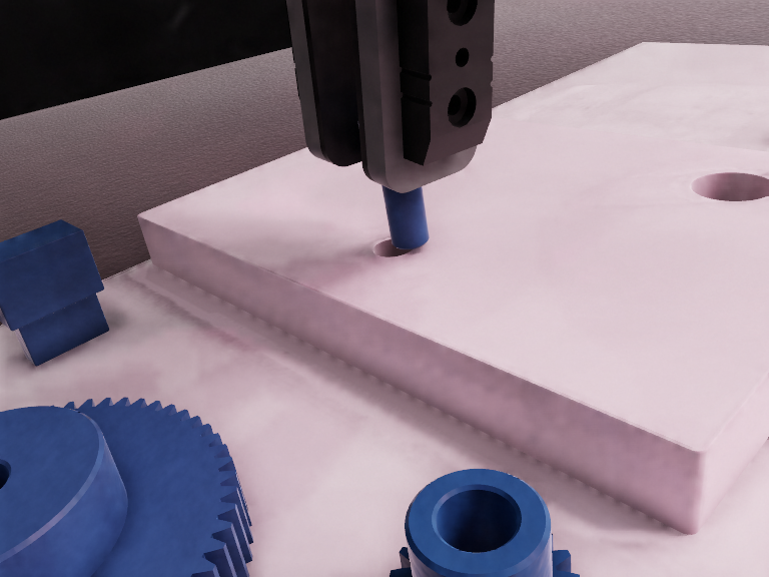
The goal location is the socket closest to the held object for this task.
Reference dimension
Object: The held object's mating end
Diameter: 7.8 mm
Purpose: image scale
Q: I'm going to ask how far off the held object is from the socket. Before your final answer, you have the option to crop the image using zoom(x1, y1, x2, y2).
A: zoom(310, 150, 460, 300)
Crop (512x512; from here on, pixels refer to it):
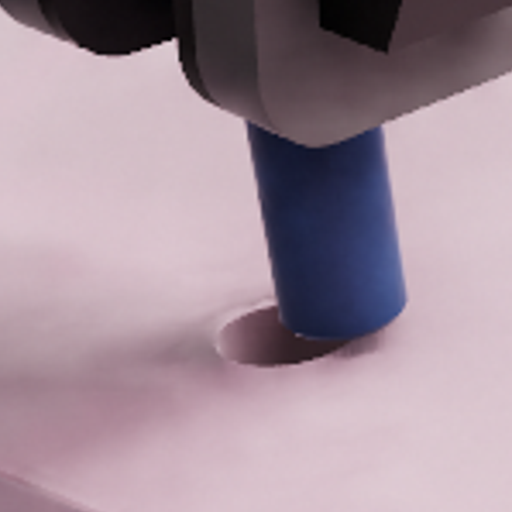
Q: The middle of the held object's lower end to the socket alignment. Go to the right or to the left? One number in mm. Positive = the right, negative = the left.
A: -3.6
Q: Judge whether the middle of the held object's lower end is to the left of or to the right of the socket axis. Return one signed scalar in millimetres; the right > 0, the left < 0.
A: 3.6
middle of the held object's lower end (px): (344, 313)
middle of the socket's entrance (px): (285, 331)
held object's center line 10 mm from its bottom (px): (319, 159)
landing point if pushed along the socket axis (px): (346, 331)
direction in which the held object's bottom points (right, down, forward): [0.16, 0.85, 0.50]
